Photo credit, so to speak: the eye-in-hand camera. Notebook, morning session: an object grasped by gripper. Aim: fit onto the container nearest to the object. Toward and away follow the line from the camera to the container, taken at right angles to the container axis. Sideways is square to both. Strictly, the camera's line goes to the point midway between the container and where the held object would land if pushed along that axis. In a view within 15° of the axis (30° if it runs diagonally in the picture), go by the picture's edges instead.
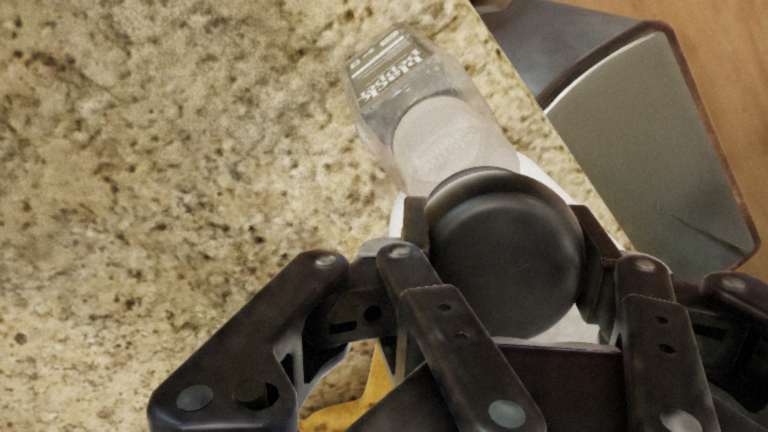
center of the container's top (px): [465, 180]
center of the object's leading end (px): [483, 230]
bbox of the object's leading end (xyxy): [417, 165, 550, 292]
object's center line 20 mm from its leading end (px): [491, 248]
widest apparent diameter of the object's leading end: 134 px
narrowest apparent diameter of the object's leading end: 125 px
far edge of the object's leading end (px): [517, 282]
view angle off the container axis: 29°
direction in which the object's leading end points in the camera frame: [0.06, -0.26, 0.96]
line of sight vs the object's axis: 18°
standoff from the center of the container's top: 12 mm
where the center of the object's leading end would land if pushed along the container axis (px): [473, 215]
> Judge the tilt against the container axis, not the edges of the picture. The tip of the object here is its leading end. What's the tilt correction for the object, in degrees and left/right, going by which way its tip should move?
2° left
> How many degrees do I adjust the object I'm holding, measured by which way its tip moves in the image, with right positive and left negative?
-2°
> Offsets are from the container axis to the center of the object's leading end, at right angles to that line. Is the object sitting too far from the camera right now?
Yes
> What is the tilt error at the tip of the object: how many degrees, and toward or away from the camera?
16° away from the camera
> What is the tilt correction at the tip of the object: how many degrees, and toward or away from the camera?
16° toward the camera
